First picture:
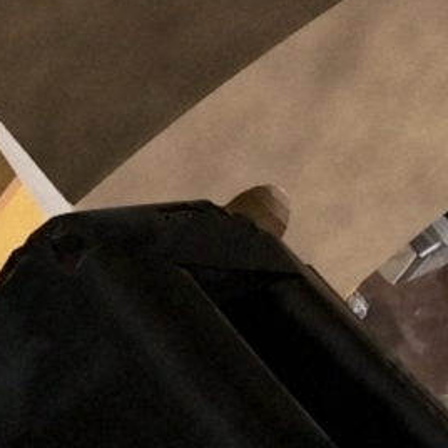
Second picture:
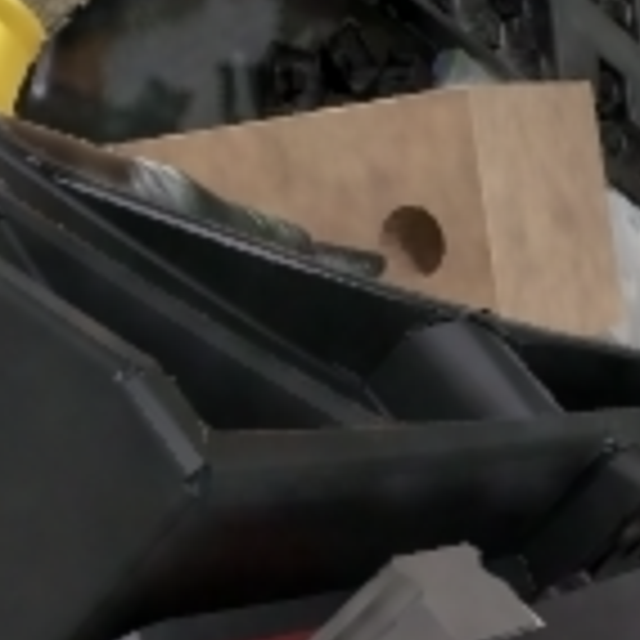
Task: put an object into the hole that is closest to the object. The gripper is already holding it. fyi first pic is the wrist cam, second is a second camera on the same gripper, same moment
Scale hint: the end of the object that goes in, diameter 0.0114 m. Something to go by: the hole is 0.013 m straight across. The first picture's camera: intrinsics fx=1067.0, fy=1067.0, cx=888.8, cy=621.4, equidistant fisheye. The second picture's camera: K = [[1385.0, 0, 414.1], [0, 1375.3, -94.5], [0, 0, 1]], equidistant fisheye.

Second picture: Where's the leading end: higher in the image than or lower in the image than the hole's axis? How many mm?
2.4 mm lower
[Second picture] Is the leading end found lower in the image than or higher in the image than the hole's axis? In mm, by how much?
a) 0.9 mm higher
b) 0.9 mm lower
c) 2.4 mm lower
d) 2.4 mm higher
c
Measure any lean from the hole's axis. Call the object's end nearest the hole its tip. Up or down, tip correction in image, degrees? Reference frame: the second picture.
Up 10°
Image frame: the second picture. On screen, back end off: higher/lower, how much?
Higher, 10°
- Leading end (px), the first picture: [296, 279]
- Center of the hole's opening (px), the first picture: [246, 233]
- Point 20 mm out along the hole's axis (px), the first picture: [346, 329]
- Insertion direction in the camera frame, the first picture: [-0.76, -0.65, -0.01]
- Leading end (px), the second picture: [375, 265]
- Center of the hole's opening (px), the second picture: [411, 243]
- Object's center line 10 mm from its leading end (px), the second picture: [339, 260]
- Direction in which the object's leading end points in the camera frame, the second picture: [0.52, 0.29, 0.80]
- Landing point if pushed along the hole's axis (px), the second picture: [415, 257]
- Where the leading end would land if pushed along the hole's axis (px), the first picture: [238, 223]
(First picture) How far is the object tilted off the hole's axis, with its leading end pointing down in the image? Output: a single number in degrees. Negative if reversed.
-4
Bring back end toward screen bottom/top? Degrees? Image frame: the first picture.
Toward screen top, 4°
